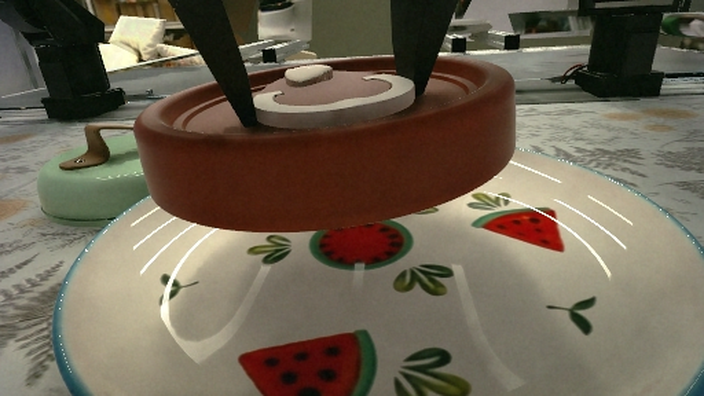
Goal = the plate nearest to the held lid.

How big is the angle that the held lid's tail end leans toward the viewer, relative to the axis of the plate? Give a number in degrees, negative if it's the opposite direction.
2
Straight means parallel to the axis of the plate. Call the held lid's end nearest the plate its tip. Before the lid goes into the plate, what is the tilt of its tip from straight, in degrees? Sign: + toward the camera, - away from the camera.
-2°
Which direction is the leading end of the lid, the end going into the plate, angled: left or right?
right
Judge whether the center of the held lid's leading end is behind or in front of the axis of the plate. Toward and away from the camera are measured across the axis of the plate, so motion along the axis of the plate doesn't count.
In front
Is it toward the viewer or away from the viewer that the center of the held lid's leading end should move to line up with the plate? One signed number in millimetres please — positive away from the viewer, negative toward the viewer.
3.6
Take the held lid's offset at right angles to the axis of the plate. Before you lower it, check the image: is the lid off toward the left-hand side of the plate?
Yes
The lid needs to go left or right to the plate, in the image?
Right
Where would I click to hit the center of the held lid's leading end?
[331, 143]
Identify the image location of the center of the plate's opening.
[372, 209]
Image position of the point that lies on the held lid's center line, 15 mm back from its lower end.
[326, 99]
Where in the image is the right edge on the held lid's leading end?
[503, 124]
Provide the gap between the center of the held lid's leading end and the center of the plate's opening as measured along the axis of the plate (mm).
28.1
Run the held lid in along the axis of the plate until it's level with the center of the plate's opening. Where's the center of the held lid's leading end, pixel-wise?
[337, 215]
